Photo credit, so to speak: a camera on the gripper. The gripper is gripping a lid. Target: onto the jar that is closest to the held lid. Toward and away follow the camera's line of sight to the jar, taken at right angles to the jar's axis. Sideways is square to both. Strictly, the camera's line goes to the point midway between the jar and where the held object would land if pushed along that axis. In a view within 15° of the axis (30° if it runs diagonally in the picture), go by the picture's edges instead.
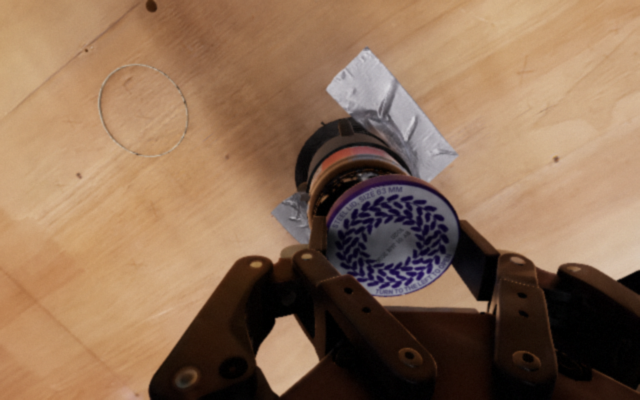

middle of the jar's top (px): (370, 231)
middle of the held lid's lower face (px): (387, 234)
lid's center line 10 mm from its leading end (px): (391, 245)
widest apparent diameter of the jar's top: 114 px
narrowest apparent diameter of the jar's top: 104 px
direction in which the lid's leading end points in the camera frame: [0.01, -0.44, 0.90]
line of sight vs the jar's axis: 23.5 deg
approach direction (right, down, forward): [0.03, -0.29, 0.96]
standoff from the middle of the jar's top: 5.3 mm
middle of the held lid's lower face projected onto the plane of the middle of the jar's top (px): (386, 230)
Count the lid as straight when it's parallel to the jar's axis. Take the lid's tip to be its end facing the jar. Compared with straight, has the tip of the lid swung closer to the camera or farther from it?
closer
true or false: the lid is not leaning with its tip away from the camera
true
